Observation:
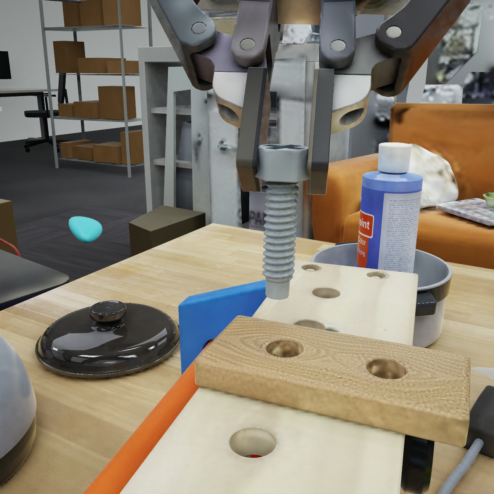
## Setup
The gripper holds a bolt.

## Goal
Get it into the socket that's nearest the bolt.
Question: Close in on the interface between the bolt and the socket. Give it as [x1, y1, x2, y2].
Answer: [150, 190, 370, 410]
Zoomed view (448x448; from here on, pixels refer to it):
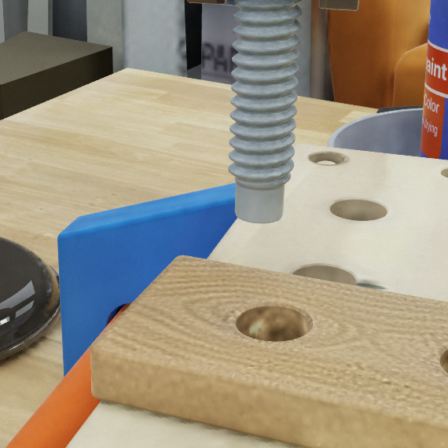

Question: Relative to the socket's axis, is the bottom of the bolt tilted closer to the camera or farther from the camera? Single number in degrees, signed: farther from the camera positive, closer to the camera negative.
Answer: -1

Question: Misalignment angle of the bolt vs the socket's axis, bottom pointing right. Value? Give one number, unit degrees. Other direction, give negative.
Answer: -1
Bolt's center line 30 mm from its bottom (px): (266, 47)
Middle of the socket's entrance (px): (272, 321)
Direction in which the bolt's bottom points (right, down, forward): [-0.02, 0.96, 0.29]
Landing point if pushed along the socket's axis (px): (256, 315)
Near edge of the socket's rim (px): (272, 340)
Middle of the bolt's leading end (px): (258, 215)
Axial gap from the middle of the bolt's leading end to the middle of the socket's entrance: 19 mm

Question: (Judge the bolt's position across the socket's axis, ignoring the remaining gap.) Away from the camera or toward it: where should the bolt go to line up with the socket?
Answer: Toward it
